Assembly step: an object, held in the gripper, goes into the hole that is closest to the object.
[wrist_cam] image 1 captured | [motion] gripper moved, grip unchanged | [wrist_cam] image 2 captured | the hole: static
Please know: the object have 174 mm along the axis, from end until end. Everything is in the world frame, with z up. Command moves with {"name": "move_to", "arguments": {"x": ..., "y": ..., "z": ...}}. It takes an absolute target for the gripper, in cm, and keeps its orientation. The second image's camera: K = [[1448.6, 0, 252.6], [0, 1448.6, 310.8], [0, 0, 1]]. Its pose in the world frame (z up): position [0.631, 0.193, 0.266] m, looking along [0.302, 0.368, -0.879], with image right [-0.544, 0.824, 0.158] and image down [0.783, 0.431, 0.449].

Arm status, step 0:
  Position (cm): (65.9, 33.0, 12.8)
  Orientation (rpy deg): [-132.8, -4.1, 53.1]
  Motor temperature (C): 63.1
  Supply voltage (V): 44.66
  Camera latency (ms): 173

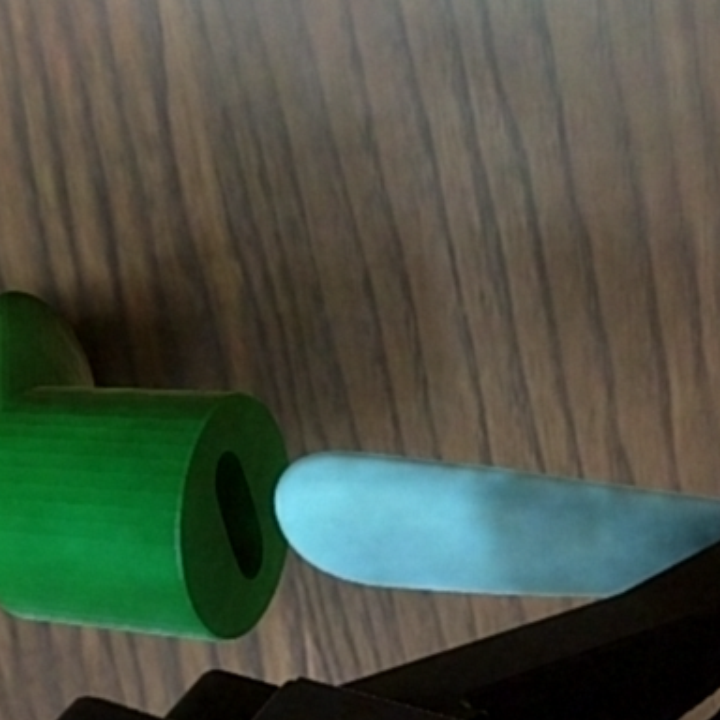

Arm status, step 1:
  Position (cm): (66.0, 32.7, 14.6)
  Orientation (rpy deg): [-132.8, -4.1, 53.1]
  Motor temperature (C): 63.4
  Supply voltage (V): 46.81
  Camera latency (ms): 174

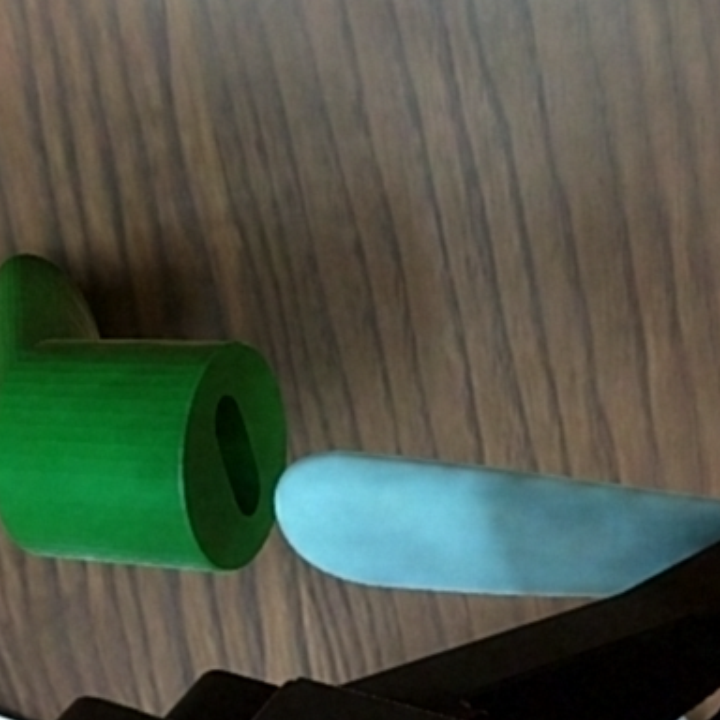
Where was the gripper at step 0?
(65.9, 33.0, 12.8)

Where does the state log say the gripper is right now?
(66.0, 32.7, 14.6)

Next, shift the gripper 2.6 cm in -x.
{"name": "move_to", "arguments": {"x": 63.4, "y": 32.7, "z": 14.6}}
